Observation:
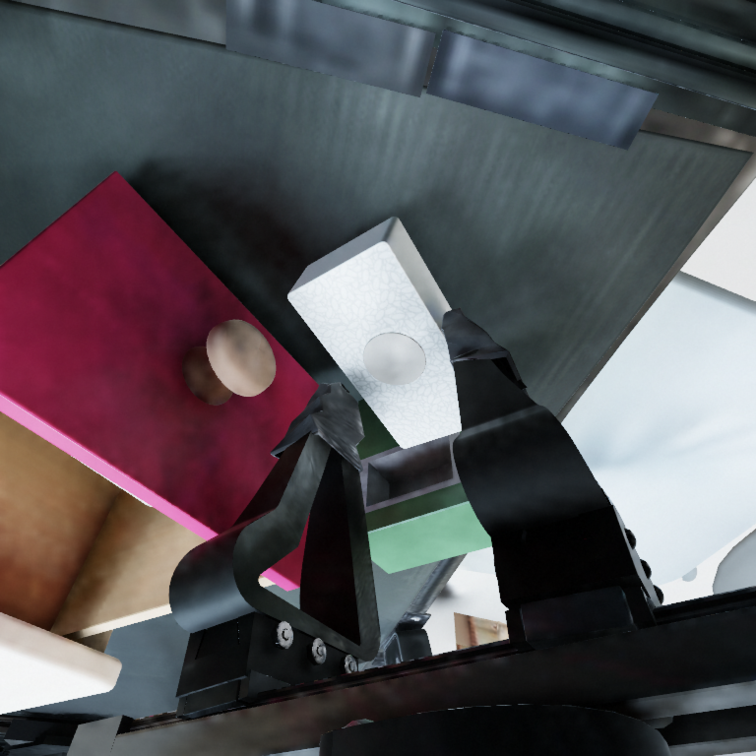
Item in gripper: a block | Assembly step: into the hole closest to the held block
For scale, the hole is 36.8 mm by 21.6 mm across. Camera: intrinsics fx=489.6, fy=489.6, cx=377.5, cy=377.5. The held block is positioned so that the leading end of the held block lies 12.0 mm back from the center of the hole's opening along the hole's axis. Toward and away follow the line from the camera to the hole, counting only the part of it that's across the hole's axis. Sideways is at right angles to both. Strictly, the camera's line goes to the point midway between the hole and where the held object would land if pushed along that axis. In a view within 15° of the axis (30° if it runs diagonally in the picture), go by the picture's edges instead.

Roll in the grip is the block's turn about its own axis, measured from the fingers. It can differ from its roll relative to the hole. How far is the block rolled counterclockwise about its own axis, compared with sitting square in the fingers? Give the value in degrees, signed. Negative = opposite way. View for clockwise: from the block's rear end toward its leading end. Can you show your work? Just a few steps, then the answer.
Across its leading end, its midline runs from [406, 431] to [494, 400]
Square in the fingers, that would run from [406, 434] to [494, 397]
So it's rolled about 6° clockwise
So: -6
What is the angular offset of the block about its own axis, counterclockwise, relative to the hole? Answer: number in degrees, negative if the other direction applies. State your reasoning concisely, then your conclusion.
Across its leading end, its midline runs from [406, 431] to [494, 400]
Matched to the hole, that would run from [406, 433] to [494, 398]
So it's rolled about 5° clockwise
So: -5
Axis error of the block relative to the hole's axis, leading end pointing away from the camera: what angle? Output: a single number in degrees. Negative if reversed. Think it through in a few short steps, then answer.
Leading end at [448, 416]
50 mm back along its center line: [375, 308]
If it were straight, that would be at [376, 319]
The difference has a component of 11.2 px away from the camera
At about 1.53 px/mm, that's 11.2 / 1.53 = 7.3 mm
Its rear end leans asin(7.3 / 50) = 8° that way, so its leading end points towards the camera
So: -8
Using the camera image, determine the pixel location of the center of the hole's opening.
[407, 469]
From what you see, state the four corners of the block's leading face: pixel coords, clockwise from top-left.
[410, 413], [494, 382], [495, 420], [403, 450]
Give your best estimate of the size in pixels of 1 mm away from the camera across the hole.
1.9
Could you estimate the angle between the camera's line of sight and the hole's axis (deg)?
46°
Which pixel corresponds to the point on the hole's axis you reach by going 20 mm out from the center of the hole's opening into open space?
[380, 440]
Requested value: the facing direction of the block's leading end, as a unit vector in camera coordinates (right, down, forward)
[0.53, 0.73, 0.43]
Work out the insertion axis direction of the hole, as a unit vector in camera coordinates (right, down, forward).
[0.52, 0.64, 0.56]
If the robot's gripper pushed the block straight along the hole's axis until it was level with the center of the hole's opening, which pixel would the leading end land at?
[463, 435]
